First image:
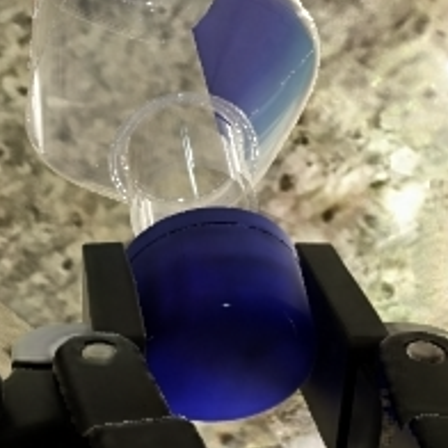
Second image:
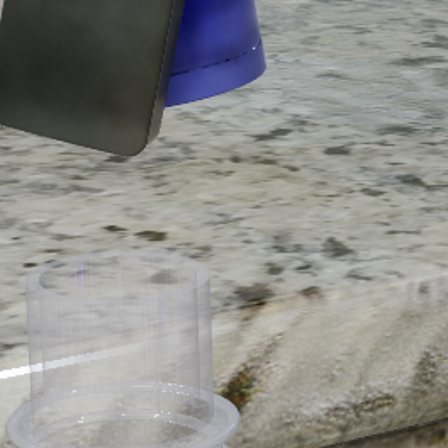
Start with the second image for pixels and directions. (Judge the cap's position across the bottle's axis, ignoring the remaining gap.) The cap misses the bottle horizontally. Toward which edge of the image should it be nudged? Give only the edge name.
left
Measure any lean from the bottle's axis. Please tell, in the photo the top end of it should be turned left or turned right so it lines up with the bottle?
right
